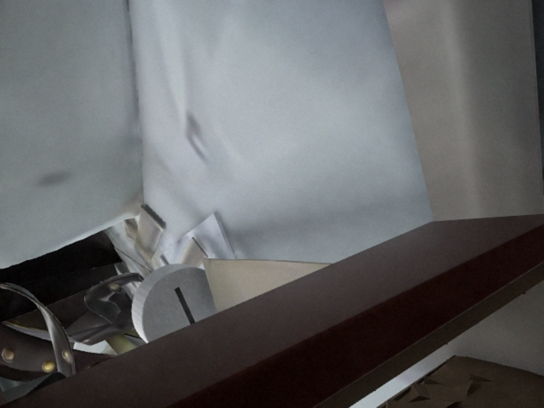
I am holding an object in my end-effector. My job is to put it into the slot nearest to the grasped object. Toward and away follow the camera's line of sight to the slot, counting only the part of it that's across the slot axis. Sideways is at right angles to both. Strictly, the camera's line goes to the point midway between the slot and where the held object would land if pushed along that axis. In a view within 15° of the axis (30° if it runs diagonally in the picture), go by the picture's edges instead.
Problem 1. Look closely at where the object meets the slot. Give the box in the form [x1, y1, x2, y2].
[130, 170, 350, 390]
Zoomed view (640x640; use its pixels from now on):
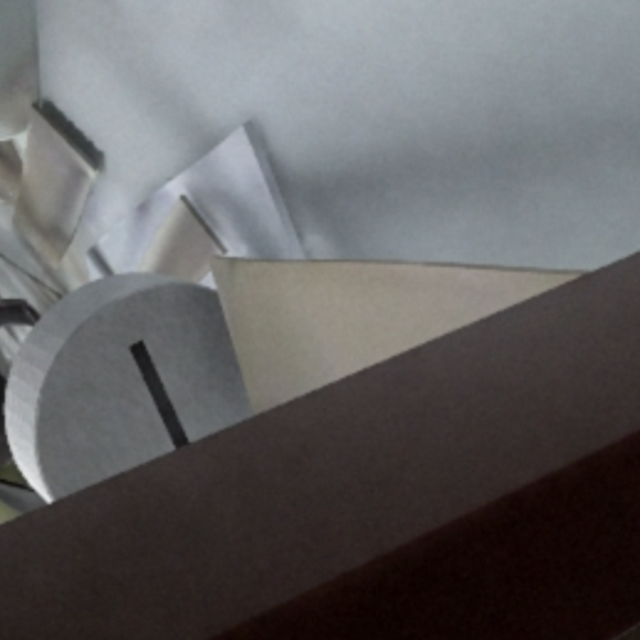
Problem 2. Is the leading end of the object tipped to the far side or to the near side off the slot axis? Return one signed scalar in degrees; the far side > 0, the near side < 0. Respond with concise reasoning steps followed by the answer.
If it were straight, the object would be seen about 24° from end-on
It's seen about 15° from end-on
Its back end leans 24 - 15 = 9° to the near side, so its leading end points to the far side
Answer: +9
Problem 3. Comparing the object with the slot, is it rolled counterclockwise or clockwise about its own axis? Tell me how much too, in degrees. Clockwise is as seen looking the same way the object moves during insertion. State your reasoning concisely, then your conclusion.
Across its leading end, its midline runs from (209, 256) to (256, 411)
Matched to the slot, that would run from (197, 261) to (267, 406)
So it's rolled about 9° clockwise
Answer: 9° clockwise
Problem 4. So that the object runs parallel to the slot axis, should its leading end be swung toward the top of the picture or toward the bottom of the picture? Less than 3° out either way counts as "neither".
neither
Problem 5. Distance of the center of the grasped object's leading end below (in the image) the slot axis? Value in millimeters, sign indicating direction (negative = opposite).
-16.7
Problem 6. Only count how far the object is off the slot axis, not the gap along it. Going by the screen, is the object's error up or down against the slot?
The error is up on the screen.
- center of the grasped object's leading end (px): (232, 333)
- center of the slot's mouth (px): (169, 417)
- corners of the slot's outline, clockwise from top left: (128, 347), (142, 339), (208, 484), (196, 493)
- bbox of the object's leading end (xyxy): [205, 255, 259, 412]
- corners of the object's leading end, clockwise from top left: (205, 257), (212, 255), (259, 410), (253, 412)
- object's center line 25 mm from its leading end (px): (276, 342)
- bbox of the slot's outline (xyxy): [128, 339, 208, 493]
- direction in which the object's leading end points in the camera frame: [-0.40, 0.12, 0.91]
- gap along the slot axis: 10.4 mm
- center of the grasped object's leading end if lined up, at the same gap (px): (191, 429)
